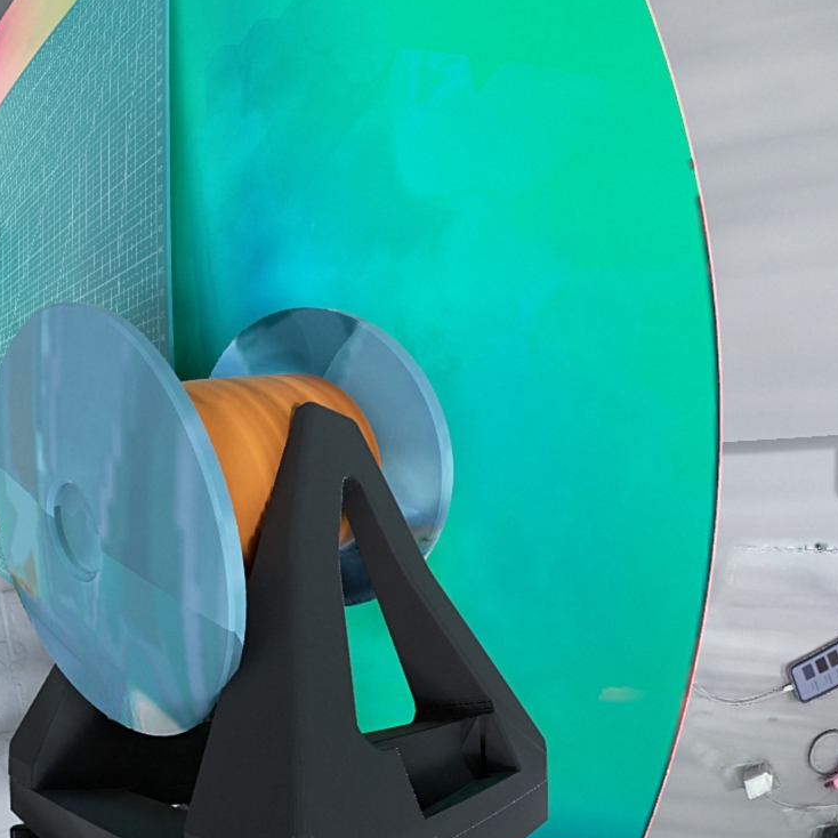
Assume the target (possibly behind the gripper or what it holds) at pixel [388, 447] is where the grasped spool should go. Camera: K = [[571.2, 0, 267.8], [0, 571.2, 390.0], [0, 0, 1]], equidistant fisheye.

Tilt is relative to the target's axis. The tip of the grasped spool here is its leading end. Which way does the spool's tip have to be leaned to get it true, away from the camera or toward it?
Toward
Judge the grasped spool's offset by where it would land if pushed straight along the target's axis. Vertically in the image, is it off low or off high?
High
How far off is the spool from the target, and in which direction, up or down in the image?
0.8 mm up
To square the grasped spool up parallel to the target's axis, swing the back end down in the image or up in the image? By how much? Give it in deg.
up, 3.7 degrees
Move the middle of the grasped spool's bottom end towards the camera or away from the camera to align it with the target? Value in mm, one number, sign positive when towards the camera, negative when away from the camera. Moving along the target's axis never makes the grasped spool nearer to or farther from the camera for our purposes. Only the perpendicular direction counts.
-7.4
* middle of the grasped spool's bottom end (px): [314, 459]
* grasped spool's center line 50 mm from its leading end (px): [152, 506]
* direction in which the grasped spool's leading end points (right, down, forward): [0.65, -0.09, 0.75]
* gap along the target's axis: 42.8 mm
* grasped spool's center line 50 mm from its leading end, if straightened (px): [137, 491]
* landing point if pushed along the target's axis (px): [407, 440]
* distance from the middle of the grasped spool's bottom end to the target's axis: 7.5 mm
